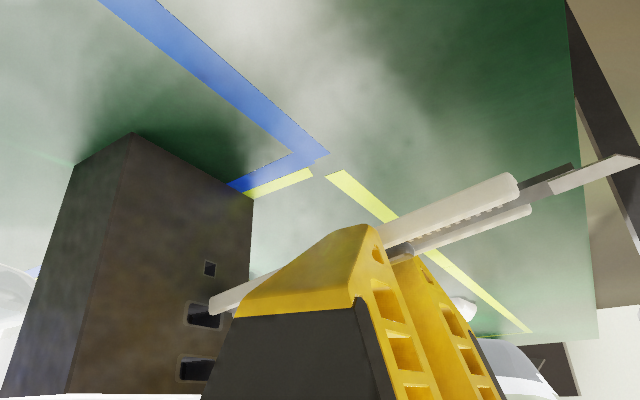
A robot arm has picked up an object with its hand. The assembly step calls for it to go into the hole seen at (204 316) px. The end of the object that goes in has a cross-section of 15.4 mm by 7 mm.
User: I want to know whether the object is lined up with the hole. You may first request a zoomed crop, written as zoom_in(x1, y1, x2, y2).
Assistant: zoom_in(170, 250, 290, 370)
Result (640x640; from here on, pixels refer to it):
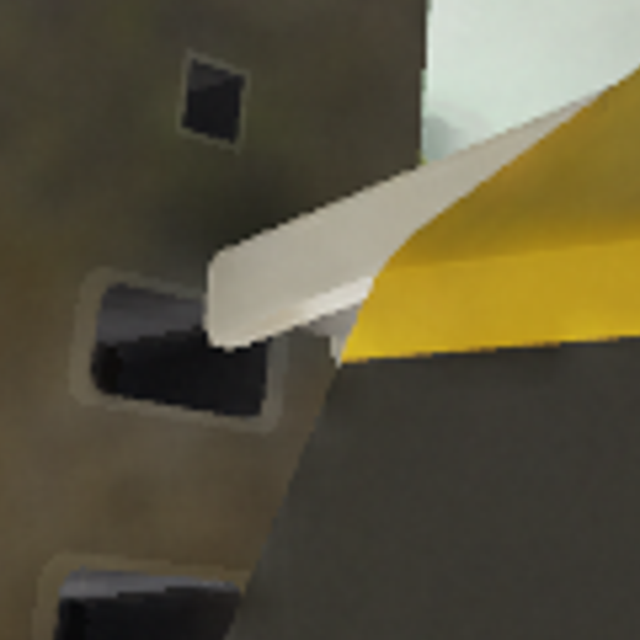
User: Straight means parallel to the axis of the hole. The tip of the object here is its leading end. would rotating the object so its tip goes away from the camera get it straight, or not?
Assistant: no
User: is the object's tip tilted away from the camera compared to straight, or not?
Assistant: yes
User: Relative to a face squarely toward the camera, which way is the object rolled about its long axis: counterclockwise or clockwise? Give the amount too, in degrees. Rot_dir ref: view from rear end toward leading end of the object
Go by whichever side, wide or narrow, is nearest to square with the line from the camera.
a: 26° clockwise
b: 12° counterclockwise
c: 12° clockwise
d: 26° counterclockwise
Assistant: a
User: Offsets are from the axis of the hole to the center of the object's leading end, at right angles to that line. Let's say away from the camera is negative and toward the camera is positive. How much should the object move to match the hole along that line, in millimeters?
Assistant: +8 mm
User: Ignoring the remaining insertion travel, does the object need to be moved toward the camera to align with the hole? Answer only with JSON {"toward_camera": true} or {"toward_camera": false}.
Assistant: {"toward_camera": true}
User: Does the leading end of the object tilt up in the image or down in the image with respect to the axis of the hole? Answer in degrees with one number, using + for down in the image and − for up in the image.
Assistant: +7
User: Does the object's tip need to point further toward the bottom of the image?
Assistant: No
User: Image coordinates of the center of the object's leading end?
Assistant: [282, 317]
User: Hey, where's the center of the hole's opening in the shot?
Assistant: [184, 352]
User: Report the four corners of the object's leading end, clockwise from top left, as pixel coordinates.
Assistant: [201, 252], [362, 289], [360, 379], [194, 348]
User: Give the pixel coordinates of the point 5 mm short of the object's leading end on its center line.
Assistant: [326, 300]
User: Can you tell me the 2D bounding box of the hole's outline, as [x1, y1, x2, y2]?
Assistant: [87, 279, 272, 422]
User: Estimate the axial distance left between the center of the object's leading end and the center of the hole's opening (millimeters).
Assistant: 2 mm
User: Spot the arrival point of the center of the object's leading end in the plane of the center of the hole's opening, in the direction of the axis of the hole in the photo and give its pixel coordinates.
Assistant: [263, 321]
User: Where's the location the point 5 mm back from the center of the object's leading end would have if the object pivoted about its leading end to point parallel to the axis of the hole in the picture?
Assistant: [330, 307]
